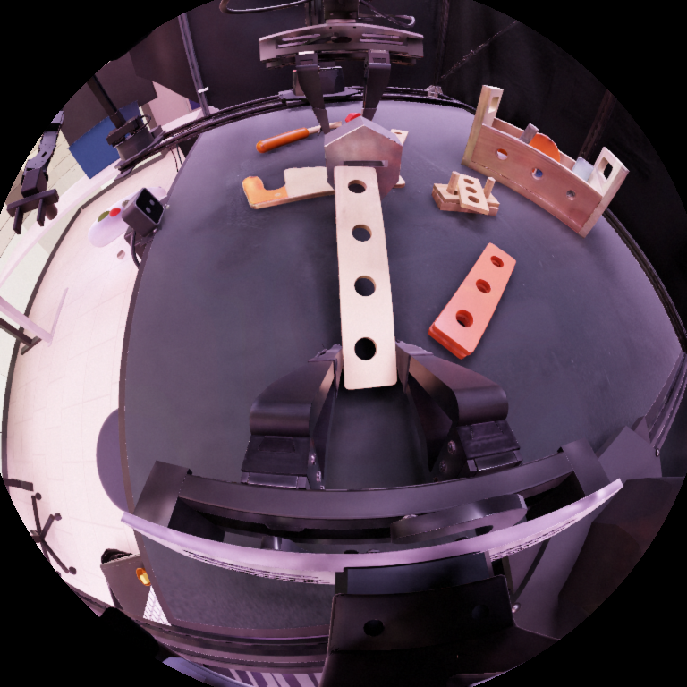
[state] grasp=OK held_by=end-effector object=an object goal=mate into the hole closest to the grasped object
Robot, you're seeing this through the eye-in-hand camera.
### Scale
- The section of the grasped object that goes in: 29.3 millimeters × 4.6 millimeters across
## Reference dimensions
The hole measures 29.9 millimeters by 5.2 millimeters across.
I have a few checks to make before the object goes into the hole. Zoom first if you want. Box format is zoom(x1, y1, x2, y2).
zoom(240, 110, 450, 320)
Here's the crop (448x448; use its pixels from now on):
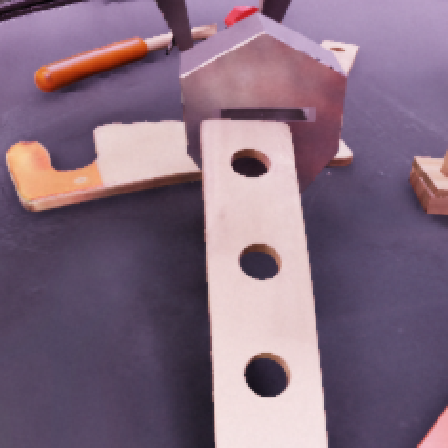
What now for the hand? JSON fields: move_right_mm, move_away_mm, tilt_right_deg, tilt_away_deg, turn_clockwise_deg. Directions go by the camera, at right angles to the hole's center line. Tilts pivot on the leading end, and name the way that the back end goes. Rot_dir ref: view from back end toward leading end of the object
{"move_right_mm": 7.4, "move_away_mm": 0.4, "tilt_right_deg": 4, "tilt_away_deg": -19, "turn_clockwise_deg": -5}
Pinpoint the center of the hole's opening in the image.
(264, 114)
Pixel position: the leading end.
(244, 124)
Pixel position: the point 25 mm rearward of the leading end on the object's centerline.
(250, 178)
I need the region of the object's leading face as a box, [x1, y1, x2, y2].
[201, 119, 287, 130]
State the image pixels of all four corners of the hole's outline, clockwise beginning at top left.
(220, 109), (308, 108), (307, 120), (220, 121)
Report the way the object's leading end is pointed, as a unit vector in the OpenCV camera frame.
[-0.05, -1.00, 0.08]
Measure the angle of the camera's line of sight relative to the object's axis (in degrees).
46
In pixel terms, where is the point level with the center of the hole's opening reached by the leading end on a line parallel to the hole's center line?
(243, 117)
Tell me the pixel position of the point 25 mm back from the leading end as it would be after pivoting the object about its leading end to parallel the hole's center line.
(250, 158)
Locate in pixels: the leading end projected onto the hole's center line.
(266, 121)
